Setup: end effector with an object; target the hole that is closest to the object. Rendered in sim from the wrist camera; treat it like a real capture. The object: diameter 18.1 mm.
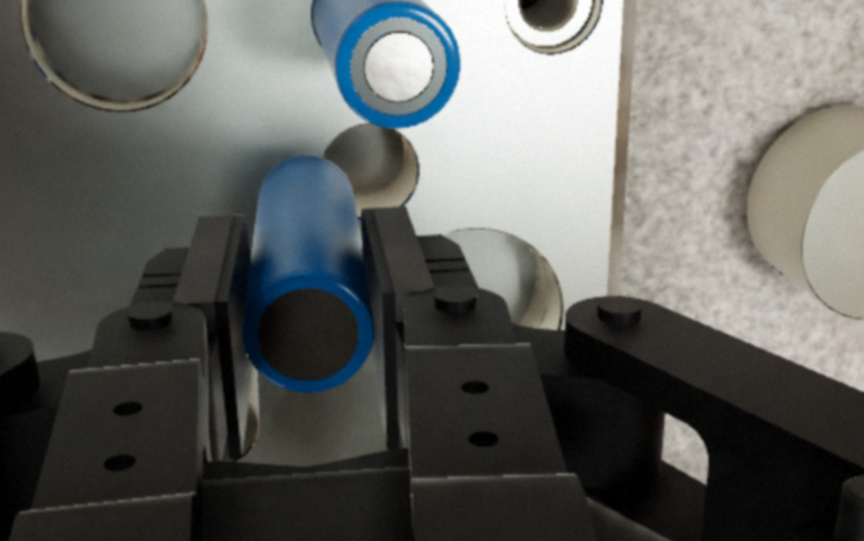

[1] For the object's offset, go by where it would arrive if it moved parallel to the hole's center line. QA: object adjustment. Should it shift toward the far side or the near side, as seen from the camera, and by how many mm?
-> Near side, 1.1 mm
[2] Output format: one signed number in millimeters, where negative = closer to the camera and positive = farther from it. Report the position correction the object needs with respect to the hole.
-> -1.1
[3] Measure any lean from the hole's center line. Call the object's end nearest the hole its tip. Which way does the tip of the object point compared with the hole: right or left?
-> Right
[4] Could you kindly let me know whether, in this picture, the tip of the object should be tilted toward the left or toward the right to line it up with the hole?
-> The tip should be tilted toward the left.
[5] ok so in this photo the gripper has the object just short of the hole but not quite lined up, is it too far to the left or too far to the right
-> too far to the left
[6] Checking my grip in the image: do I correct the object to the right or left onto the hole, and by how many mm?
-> Right, 13.1 mm
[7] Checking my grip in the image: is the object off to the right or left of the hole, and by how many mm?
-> Left, 13.1 mm
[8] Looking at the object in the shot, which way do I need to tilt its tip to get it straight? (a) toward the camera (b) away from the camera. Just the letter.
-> a
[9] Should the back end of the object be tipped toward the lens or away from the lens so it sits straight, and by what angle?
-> Away from the lens, 2°
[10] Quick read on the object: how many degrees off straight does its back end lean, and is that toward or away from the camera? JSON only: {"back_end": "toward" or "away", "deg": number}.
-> {"back_end": "toward", "deg": 2}
